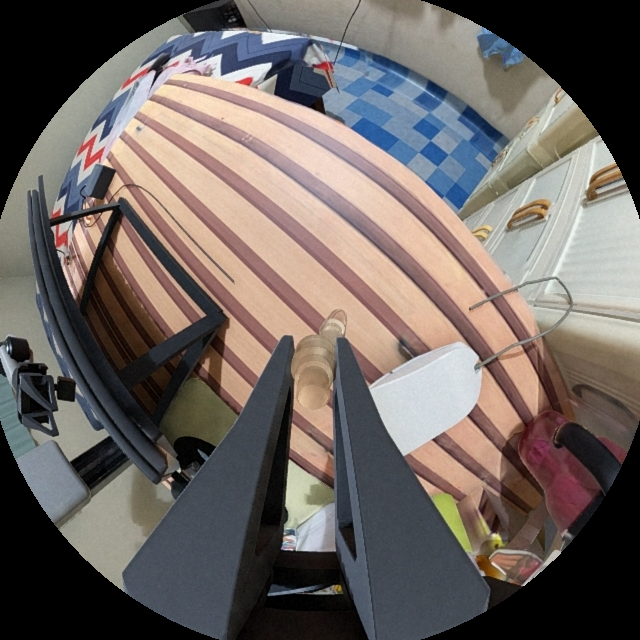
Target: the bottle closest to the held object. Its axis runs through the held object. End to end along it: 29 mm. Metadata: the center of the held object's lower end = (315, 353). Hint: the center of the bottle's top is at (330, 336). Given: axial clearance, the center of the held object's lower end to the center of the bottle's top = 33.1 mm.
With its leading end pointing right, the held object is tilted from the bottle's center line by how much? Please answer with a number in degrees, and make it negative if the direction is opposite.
-8.0
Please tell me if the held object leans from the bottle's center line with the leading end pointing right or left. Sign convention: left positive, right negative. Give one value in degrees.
8.0
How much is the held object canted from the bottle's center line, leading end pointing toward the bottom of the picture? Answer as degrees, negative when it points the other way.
-4.0
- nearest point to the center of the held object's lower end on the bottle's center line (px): (321, 357)
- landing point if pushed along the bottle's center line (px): (326, 334)
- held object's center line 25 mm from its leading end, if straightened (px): (298, 382)
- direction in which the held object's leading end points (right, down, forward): [0.00, -0.21, 0.98]
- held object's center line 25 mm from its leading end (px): (313, 389)
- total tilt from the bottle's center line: 8.9 degrees
